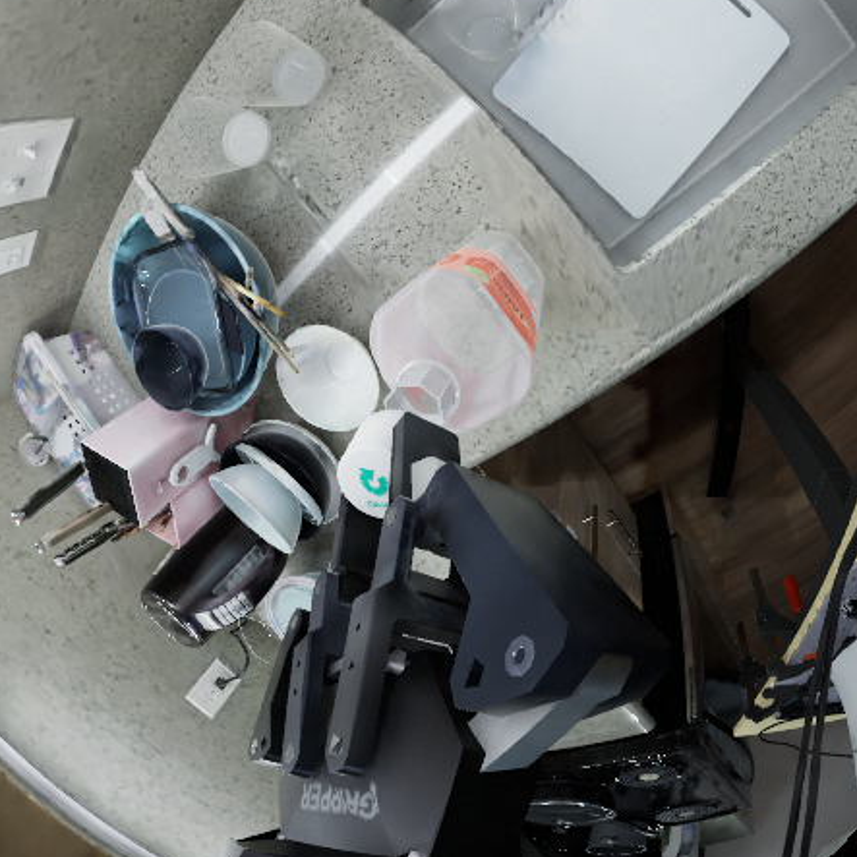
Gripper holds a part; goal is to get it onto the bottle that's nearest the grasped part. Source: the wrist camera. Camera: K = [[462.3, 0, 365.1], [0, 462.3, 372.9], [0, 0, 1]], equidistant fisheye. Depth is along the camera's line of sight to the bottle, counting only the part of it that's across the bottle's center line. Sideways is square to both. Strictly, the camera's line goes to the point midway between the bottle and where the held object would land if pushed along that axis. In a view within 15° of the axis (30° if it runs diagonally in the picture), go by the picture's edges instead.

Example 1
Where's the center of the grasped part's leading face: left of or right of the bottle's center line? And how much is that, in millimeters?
3.5 mm right
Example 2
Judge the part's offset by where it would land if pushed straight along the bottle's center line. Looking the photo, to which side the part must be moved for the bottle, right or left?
Left
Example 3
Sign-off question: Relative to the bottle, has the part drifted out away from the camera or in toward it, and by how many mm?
In toward the camera, 3.6 mm
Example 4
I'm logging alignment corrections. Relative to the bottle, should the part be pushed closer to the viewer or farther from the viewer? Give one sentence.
It should be pushed farther from the viewer.
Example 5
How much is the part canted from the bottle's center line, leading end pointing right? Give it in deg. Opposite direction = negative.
-2
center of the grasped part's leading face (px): [399, 448]
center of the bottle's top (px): [413, 411]
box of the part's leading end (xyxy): [358, 408, 442, 484]
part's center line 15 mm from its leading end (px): [386, 471]
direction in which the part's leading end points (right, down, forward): [0.36, -0.39, 0.85]
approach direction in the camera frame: [0.39, -0.38, 0.84]
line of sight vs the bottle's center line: 33 degrees
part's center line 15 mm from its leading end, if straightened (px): [385, 471]
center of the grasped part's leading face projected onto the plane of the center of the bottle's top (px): [424, 409]
